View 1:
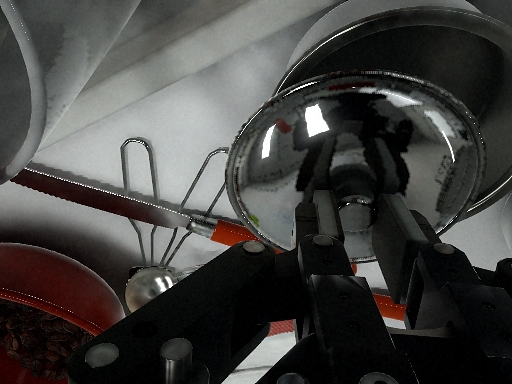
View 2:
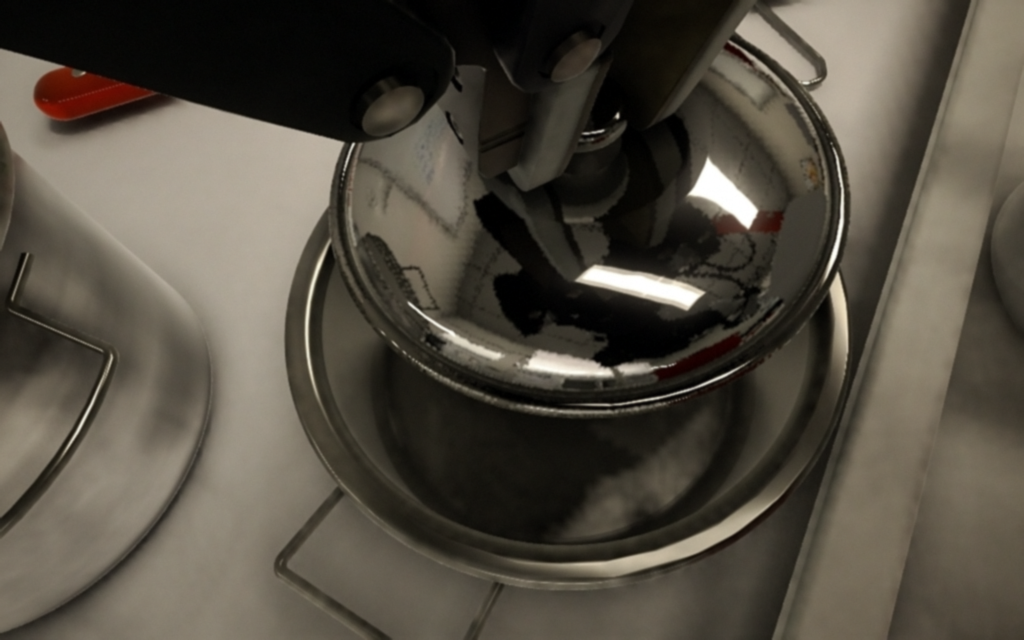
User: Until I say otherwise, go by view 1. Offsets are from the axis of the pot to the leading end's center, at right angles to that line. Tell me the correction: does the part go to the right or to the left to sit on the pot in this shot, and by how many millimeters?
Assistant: To the right, 19 millimeters
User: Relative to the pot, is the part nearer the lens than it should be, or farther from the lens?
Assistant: Farther
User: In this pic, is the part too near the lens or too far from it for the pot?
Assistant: Too far
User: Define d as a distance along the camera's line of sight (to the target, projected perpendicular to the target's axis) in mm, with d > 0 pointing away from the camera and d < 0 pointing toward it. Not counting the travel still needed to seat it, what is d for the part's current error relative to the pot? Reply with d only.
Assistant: 11
